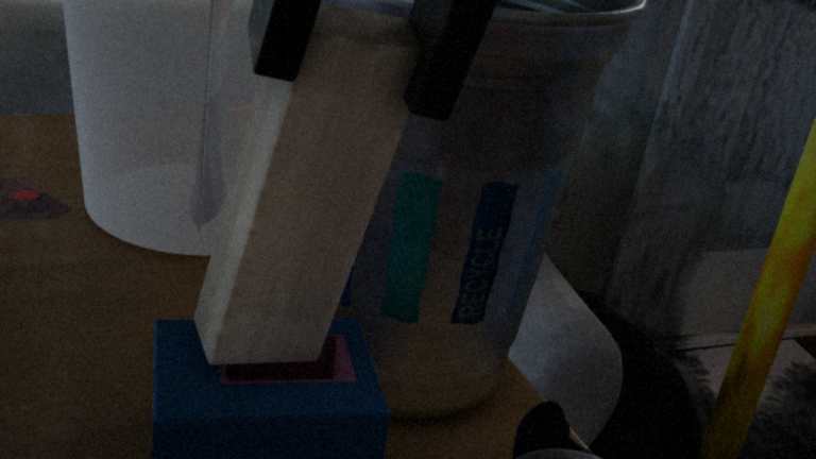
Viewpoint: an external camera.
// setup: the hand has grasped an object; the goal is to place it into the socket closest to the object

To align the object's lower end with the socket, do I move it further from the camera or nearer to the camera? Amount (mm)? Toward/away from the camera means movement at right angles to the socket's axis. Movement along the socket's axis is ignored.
0.2 mm further
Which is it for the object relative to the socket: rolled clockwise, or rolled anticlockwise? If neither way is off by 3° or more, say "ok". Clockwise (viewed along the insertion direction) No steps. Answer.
anticlockwise
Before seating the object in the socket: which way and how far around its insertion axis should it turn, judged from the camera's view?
clockwise 12°
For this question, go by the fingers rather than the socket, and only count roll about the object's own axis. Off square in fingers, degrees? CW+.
-13°
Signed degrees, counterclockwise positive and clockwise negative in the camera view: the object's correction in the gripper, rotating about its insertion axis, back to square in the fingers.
-13°
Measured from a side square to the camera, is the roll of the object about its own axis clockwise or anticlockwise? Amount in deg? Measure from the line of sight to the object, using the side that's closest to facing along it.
27° anticlockwise
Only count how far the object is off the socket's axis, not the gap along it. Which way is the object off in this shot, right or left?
It's off to the left.
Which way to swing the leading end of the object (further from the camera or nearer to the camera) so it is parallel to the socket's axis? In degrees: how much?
6° nearer
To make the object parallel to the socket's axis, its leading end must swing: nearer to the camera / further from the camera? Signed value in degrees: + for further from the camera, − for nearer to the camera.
-6
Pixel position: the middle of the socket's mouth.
[285, 357]
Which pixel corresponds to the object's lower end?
[255, 340]
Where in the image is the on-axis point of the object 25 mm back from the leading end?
[285, 248]
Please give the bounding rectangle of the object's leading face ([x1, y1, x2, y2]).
[192, 317, 317, 366]
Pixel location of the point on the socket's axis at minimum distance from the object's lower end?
[286, 342]
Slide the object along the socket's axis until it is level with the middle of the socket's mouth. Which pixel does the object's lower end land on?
[254, 356]
